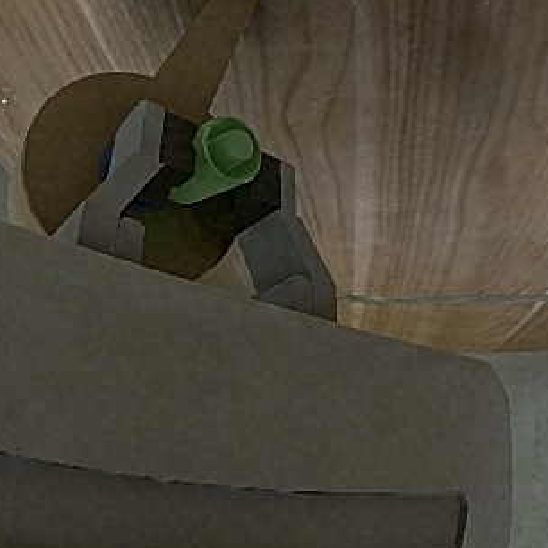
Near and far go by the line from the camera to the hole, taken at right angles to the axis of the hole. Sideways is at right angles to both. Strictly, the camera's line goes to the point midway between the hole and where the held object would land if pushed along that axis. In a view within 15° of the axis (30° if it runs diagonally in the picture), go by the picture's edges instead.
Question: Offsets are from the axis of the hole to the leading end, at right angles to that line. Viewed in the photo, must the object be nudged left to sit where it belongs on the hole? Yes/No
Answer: Yes
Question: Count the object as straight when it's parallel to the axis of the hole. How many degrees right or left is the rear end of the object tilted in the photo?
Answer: 9.4° right.
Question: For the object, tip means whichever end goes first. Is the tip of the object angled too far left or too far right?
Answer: Too far left
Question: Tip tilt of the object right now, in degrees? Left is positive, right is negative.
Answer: +9.4°
